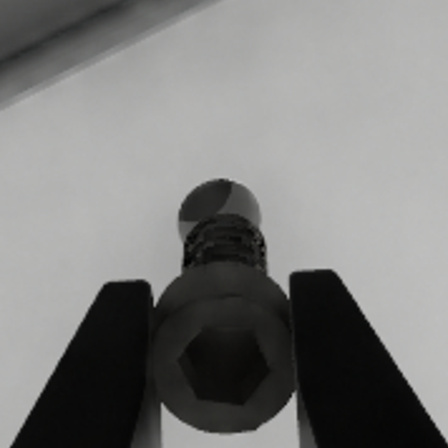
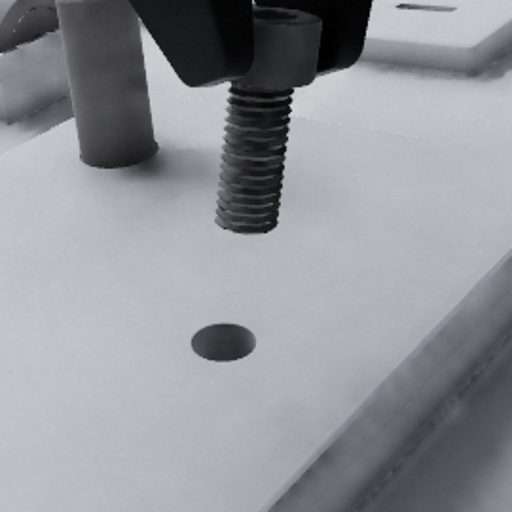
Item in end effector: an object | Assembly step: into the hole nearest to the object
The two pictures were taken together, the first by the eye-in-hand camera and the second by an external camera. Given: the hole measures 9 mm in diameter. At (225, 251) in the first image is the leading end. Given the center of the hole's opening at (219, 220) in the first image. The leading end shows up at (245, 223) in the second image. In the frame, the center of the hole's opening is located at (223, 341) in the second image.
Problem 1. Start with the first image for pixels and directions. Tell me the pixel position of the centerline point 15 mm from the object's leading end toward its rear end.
(224, 307)
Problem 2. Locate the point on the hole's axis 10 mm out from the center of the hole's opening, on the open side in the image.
(240, 249)
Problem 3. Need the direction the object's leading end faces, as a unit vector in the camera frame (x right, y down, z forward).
[0.06, -0.18, 0.98]
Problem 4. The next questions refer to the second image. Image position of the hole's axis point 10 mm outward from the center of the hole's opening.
(216, 281)
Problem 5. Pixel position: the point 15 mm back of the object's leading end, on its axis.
(257, 116)
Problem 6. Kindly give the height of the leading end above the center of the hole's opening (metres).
0.0193
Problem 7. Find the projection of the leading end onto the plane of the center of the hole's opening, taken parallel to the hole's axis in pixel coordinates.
(257, 343)
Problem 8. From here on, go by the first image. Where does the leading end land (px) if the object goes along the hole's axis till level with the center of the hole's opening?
(186, 195)
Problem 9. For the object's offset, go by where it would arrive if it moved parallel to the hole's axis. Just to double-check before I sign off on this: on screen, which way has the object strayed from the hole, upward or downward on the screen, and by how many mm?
Upward, 2.9 mm
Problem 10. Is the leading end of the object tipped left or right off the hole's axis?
Right
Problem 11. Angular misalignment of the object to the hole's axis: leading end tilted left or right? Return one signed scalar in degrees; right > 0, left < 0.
12.7
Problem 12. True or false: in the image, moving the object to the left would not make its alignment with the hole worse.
False
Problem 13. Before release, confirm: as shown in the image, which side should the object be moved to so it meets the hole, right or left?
Right
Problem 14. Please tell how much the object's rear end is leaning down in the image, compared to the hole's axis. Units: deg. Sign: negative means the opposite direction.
1.2
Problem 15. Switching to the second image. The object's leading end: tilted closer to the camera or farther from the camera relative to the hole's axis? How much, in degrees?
6.8° closer
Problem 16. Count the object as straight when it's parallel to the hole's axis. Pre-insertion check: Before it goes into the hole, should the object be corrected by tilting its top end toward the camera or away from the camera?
Its top end should be tilted 6.8° toward the camera.
